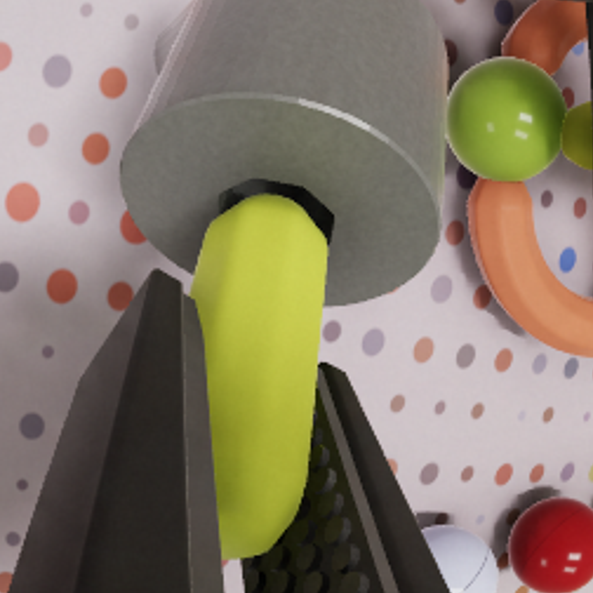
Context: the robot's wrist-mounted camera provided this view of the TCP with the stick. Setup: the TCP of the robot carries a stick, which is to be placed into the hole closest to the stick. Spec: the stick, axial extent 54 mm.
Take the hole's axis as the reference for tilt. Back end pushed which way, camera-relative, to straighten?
Away from the camera.
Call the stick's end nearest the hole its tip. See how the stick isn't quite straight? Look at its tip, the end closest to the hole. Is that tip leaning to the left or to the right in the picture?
Left
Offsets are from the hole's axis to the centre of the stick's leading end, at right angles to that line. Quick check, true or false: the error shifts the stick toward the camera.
True
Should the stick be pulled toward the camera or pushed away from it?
pushed
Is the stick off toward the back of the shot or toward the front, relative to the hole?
Toward the front
